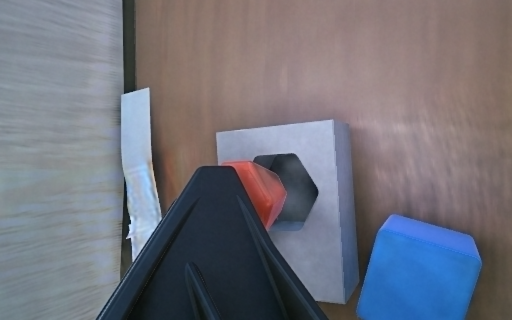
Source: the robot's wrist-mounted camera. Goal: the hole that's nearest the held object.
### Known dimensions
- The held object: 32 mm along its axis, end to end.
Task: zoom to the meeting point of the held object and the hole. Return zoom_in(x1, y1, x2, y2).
zoom_in(240, 140, 380, 280)
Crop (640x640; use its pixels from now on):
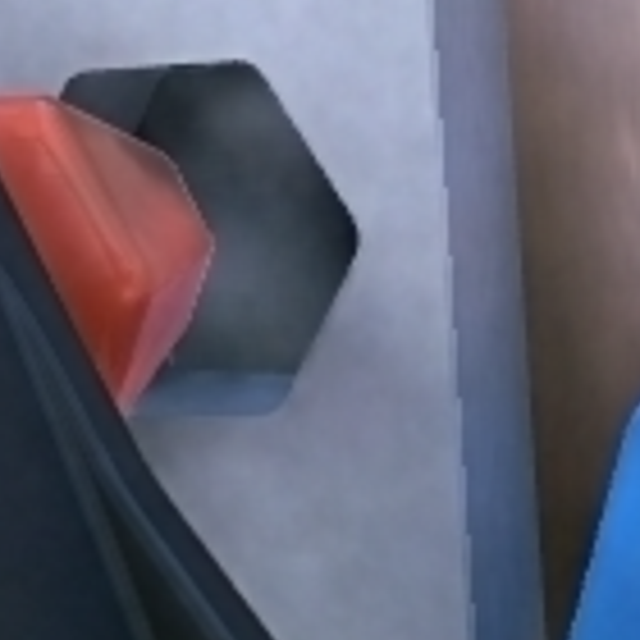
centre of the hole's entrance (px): [170, 240]
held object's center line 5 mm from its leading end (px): [96, 250]
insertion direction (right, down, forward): [0.45, -0.03, 0.89]
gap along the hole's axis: 4.6 mm
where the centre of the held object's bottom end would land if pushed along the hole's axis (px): [165, 233]
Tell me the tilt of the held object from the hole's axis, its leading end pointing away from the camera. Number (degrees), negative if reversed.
-20.6
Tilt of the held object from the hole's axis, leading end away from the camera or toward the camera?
toward
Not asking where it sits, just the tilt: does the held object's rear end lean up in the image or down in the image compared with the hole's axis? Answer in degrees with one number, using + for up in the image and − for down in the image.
0.0
